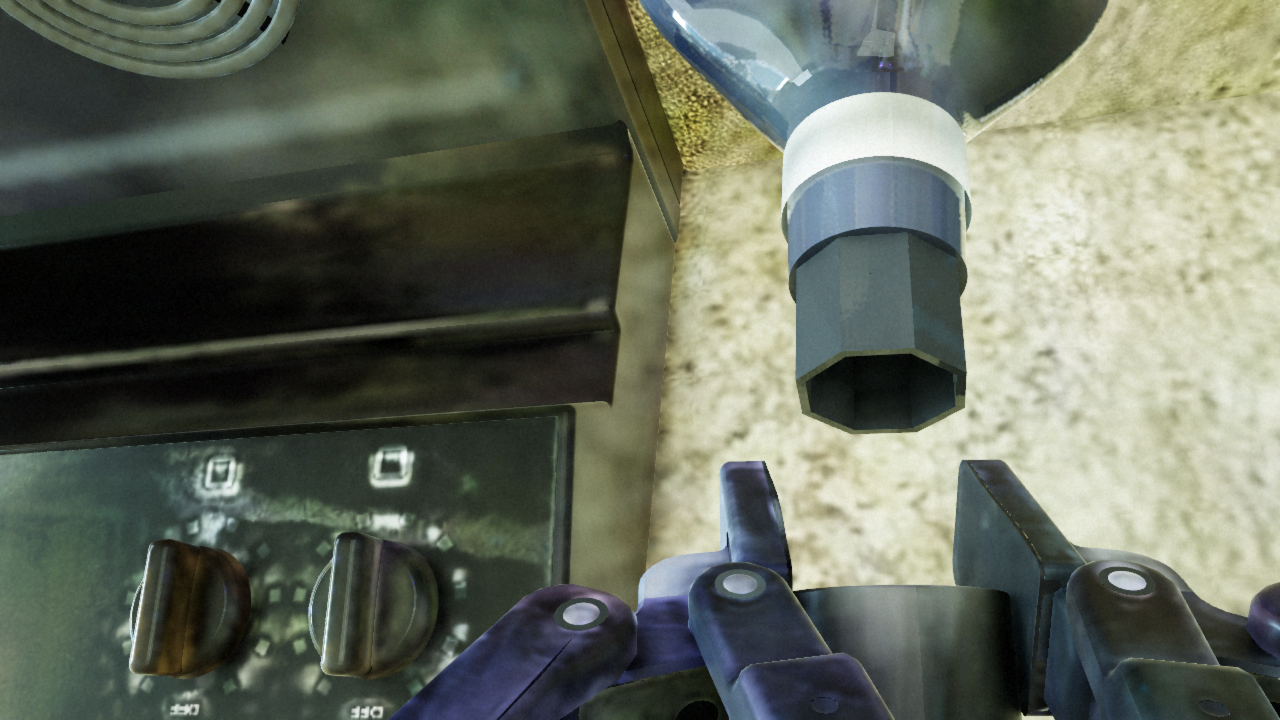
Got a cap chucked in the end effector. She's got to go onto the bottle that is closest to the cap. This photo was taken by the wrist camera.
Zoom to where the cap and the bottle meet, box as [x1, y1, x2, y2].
[640, 170, 1190, 720]
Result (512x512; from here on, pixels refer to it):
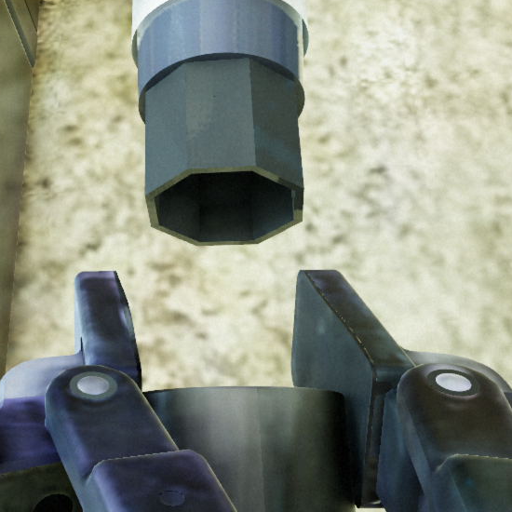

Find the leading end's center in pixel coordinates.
[232, 396]

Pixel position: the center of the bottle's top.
[224, 208]

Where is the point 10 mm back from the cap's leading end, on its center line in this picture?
[236, 466]

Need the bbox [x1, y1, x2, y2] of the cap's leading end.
[124, 385, 344, 406]

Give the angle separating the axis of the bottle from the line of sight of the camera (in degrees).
59

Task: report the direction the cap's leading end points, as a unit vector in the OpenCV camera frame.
[0.01, -0.95, 0.31]

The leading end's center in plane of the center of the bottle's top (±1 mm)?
no

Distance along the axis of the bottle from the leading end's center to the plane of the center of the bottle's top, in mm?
31.0 mm

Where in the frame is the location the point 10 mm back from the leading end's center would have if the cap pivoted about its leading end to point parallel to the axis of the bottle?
[234, 463]

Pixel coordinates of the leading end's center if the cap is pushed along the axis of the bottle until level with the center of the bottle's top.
[224, 218]

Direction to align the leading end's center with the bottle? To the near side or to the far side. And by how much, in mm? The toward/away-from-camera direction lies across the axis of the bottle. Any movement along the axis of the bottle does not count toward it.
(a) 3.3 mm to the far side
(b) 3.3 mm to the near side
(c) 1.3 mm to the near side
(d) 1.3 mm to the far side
b

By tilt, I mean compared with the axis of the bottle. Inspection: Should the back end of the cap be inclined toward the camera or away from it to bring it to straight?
The back end should be inclined 15° toward the camera.

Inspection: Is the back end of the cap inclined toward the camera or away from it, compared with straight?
The back end is inclined 15° away from the camera.
